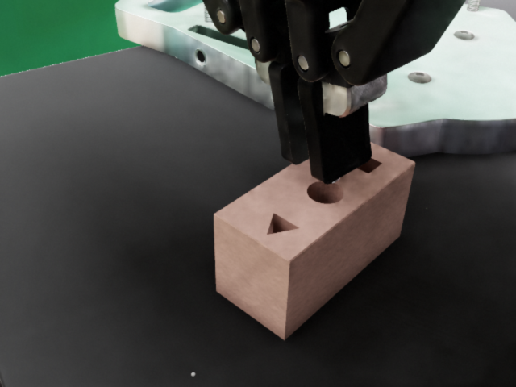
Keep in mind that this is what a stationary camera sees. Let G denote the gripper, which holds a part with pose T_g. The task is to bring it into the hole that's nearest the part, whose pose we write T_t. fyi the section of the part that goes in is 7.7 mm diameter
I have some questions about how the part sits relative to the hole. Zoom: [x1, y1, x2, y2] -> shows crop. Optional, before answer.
[290, 130, 390, 230]
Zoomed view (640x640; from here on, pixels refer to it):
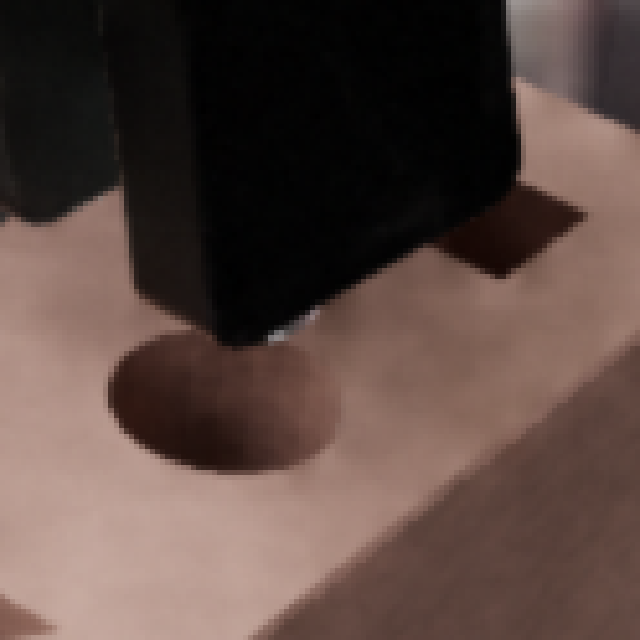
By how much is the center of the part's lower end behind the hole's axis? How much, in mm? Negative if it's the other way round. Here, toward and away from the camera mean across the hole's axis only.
8
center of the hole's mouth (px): (226, 399)
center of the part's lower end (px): (250, 305)
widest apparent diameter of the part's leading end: 139 px
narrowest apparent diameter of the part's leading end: 80 px
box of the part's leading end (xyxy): [181, 265, 319, 346]
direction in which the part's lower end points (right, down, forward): [0.15, 0.79, 0.59]
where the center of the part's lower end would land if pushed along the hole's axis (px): (249, 315)
